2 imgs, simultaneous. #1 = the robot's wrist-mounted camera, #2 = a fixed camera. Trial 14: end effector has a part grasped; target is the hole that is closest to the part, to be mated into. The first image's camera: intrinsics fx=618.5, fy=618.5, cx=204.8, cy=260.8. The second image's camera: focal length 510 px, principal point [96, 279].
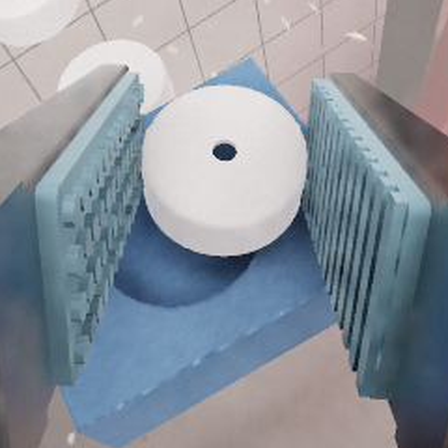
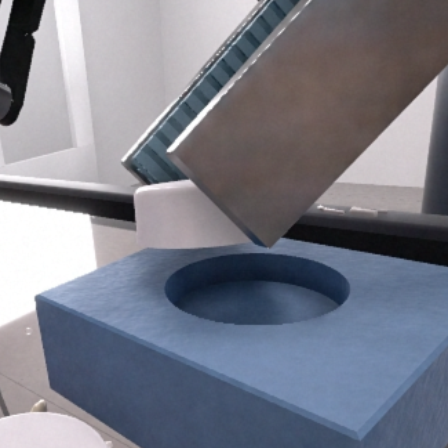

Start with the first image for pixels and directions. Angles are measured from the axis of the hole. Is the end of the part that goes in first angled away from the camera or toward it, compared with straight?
away
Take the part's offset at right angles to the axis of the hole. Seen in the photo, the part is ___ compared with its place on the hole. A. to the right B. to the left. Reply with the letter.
A
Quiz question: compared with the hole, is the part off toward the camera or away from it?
Away from it
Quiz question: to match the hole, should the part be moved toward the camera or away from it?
Toward it
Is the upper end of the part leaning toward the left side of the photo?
No
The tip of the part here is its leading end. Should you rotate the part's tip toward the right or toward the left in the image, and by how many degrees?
Toward the right, 9°
